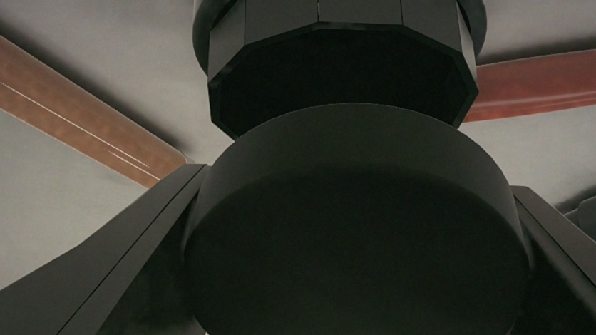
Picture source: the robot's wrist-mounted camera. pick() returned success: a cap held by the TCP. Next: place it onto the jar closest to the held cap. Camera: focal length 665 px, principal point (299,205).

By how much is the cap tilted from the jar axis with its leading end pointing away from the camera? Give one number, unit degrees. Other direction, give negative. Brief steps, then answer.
If it were straight, the cap would be seen about 69° from end-on
It's seen about 46° from end-on
Its back end leans 69 - 46 = 23° towards the camera, so its leading end points away from the camera
Answer: 23
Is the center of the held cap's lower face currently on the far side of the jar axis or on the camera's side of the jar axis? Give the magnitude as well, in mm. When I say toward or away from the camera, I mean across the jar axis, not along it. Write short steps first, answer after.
Leading end at (352,231), jar at (340,107)
Gap along the axis ≈ 18.4 mm
Pushed straight on, it lands at (347,125)
Its miss has a component of 18.1 px away from the camera
Scale that way ≈ 3.27 px/mm
Offset = 18.1 / 3.27 = 5.5 mm
Answer: 5.5 mm to the far side
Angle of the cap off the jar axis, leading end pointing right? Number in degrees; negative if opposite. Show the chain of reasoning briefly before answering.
Leading end at (352,231)
10 mm back along its center line: (351,282)
If it were straight, that would be at (355,295)
The difference has a component of 3.0 px left
At about 7.03 px/mm, that's 3.0 / 7.03 = 0.4 mm
Its back end leans asin(0.4 / 10) = 2° that way, so its leading end points right
Answer: 2
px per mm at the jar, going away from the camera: 3.4
